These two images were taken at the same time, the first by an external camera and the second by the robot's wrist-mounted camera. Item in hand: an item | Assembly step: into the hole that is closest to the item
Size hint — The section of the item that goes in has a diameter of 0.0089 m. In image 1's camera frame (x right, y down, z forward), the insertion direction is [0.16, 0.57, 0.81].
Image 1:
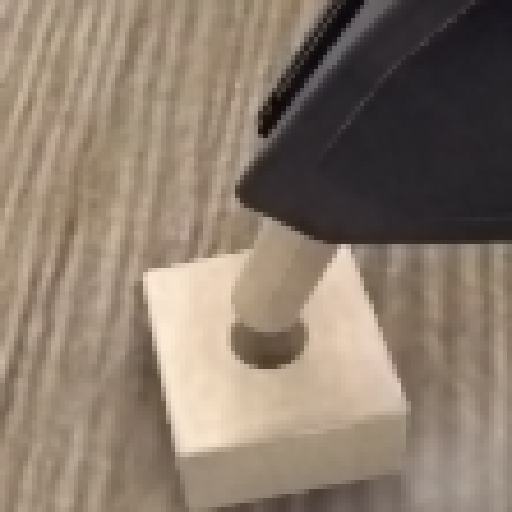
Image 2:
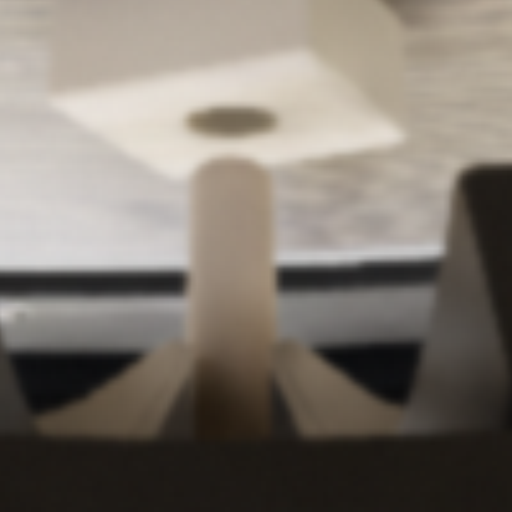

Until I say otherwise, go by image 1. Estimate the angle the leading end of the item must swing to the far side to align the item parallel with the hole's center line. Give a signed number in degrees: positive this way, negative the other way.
-5

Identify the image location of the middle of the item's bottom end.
x=263, y=305

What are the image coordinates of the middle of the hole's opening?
x=268, y=335

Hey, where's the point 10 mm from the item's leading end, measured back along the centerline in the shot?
x=289, y=259

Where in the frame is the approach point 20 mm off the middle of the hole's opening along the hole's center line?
x=262, y=231

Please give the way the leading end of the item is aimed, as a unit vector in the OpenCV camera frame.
[-0.17, 0.49, 0.86]

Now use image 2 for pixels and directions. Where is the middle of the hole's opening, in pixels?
x=232, y=124

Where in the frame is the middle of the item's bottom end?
x=231, y=178

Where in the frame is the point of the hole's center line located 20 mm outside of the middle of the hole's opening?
x=232, y=301

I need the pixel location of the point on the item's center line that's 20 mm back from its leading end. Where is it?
x=230, y=333

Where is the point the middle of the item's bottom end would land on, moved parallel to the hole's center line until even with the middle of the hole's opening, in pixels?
x=231, y=126

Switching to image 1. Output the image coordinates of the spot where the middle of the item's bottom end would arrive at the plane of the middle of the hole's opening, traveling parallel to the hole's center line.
x=265, y=334
